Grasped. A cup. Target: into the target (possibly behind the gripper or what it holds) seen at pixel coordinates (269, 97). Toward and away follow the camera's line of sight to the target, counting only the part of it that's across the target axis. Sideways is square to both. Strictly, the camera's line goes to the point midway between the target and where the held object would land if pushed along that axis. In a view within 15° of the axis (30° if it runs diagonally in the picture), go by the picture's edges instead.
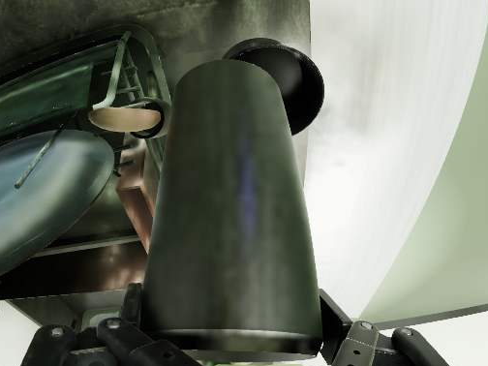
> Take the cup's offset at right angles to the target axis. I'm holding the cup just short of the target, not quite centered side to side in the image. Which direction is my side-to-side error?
Leftward.
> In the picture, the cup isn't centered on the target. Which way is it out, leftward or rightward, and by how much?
Leftward, 29 mm
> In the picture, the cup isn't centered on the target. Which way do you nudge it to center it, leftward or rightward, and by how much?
Rightward, 29 mm
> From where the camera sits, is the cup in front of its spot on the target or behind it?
in front
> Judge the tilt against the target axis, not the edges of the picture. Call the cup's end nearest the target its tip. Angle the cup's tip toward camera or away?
away
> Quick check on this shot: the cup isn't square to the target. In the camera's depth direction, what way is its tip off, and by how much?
Toward the camera, 10°
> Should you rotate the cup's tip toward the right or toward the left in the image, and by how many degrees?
Toward the left, 8°
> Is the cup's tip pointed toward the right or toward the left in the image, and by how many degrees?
Toward the right, 8°
